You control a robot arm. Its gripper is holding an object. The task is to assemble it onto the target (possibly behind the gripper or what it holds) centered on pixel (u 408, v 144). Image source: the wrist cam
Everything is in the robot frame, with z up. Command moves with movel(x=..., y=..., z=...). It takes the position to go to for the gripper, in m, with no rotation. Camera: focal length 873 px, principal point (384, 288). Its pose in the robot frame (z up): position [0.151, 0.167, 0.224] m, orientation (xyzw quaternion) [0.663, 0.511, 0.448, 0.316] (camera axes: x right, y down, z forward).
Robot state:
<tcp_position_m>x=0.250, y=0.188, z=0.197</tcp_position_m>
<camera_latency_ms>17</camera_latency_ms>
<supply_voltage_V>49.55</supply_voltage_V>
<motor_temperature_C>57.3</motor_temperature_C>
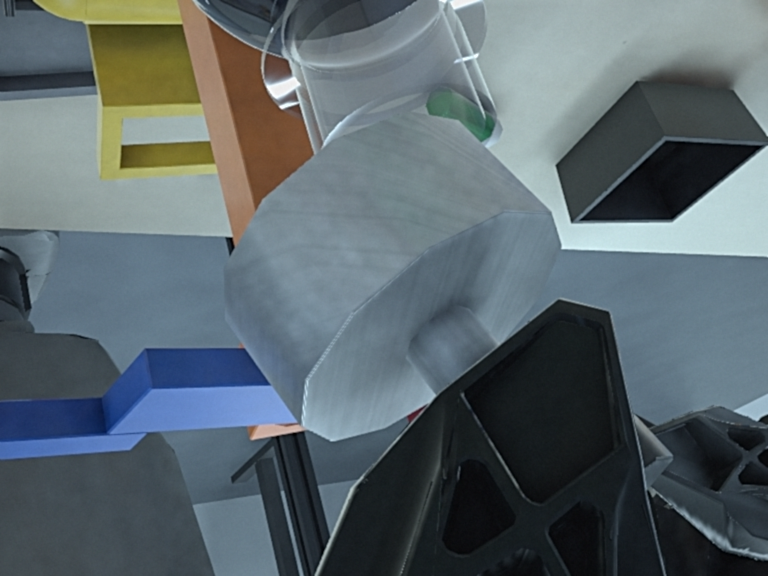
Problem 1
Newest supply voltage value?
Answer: 49.55 V
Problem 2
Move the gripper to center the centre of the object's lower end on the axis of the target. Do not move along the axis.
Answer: movel(x=0.249, y=0.198, z=0.197)
